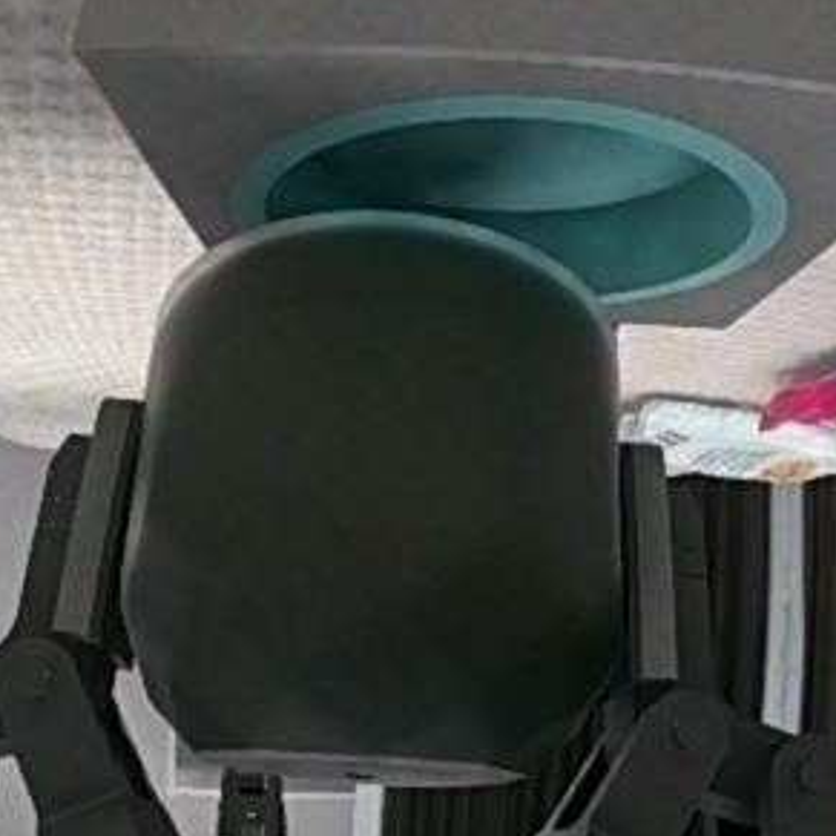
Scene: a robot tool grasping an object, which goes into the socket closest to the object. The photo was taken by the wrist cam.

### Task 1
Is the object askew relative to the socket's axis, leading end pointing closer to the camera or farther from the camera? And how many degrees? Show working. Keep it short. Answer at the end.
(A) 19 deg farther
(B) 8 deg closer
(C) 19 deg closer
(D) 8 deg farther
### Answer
If it were straight, the object would be seen about 78° from end-on
It's seen about 59° from end-on
Its rear end leans 78 - 59 = 19° closer to the camera, so its leading end points farther from the camera
=> A

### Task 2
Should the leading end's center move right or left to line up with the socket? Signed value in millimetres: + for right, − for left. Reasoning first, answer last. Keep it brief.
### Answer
Leading end at (384, 363), socket at (507, 231)
Gap along the axis ≈ 20.2 mm
Pushed straight in, it lands at (391, 247)
Its miss has a component of 115.8 px left
Scale that way ≈ 6.06 px/mm
Offset = 115.8 / 6.06 = 19.1 mm
=> 19.1

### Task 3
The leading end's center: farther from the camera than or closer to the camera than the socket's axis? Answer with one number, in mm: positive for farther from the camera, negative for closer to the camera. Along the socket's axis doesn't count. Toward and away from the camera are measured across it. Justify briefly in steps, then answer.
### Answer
Leading end at (384, 363), socket at (507, 231)
Gap along the axis ≈ 20.2 mm
Pushed straight in, it lands at (391, 247)
Its miss has a component of 21.1 px farther from the camera
Scale that way ≈ 2.07 px/mm
Offset = 21.1 / 2.07 = 10.2 mm
=> 10.2

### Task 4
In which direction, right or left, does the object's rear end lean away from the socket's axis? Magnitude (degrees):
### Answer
Right, 1 deg
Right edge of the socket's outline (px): (741, 246)
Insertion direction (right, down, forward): [0.05, -0.98, 0.19]
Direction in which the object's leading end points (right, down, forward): [0.04, -0.86, 0.50]
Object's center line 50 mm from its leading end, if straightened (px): (368, 668)
